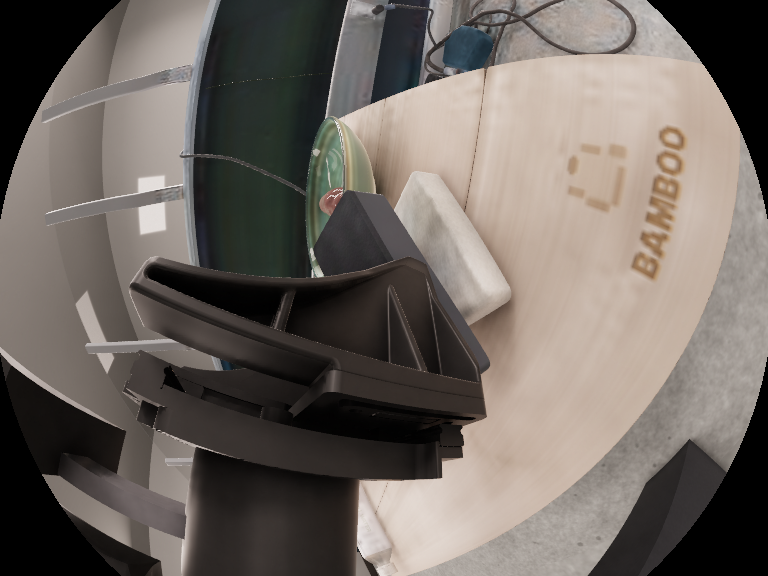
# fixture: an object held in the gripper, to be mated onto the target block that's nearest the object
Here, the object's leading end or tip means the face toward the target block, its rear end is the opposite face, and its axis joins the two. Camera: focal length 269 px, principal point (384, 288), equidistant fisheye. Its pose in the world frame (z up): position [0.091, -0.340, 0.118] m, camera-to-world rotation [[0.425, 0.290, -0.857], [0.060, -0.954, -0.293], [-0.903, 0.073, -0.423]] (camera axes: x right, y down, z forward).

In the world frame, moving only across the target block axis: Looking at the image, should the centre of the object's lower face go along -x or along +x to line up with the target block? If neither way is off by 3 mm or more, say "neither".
-x
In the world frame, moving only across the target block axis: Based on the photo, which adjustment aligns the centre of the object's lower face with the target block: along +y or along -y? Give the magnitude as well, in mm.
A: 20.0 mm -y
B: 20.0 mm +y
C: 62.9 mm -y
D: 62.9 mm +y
B
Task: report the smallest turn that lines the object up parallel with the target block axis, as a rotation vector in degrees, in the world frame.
[2, -16, 0]
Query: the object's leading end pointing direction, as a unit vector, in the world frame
[-0.27, -0.04, -0.96]
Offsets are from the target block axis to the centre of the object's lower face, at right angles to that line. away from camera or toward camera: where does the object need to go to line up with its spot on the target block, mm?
away from camera, 6.5 mm
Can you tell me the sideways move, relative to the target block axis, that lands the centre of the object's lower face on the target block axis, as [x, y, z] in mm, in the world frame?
[-12.5, 20.0, 0.0]
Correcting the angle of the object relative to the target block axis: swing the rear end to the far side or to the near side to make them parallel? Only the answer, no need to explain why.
far side
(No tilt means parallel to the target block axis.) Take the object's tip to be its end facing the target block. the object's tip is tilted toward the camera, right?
no
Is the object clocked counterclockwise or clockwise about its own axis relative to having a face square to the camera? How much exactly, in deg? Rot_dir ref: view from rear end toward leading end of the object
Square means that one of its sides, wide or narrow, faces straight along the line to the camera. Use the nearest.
counterclockwise, 27 degrees
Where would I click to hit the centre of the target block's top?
(421, 256)
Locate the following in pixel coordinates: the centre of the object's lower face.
(402, 293)
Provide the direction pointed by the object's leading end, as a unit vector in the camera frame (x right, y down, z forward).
[0.75, -0.11, 0.65]
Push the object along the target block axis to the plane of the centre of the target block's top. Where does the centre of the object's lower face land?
(428, 291)
